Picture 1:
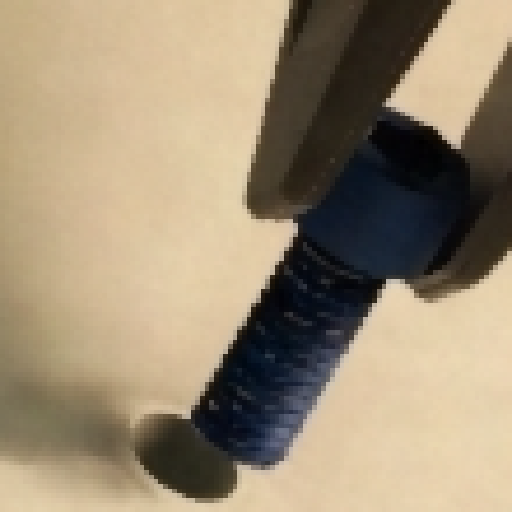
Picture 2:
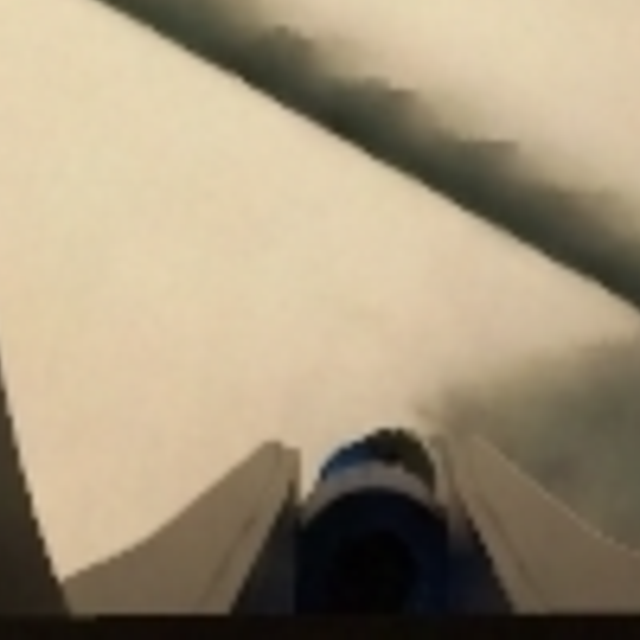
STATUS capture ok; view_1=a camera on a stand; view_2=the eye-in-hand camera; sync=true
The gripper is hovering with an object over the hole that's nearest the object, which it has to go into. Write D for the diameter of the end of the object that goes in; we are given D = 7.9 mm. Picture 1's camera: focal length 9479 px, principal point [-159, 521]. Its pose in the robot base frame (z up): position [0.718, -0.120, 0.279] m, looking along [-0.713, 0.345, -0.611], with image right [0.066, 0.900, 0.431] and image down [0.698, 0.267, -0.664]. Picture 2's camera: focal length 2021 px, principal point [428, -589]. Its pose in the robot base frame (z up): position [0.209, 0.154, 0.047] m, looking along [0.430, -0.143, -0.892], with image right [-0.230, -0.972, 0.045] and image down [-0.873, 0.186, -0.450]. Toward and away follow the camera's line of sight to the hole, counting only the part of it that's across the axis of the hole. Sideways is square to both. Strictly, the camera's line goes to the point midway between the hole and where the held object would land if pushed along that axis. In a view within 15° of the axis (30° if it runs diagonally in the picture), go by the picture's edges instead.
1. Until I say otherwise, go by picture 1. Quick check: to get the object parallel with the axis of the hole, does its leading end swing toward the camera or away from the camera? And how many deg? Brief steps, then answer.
If it were straight, the object would be seen about 54° from end-on
It's seen about 64° from end-on
Its back end leans 64 - 54 = 10° away from the camera, so its leading end points toward the camera
Answer: away, 10°

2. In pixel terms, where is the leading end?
[234, 439]

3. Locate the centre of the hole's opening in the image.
[184, 455]

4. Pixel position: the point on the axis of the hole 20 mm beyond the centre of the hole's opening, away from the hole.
[306, 276]

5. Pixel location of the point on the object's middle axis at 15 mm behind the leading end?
[325, 283]

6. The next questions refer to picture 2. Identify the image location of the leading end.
[362, 492]

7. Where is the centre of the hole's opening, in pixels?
[392, 488]

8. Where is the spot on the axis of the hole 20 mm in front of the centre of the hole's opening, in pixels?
[400, 494]

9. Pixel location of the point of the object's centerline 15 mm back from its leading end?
[368, 538]

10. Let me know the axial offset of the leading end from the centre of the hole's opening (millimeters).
3.3 mm

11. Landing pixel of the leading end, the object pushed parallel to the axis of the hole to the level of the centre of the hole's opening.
[361, 491]

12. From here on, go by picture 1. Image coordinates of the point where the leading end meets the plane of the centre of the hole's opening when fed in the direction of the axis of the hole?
[214, 468]
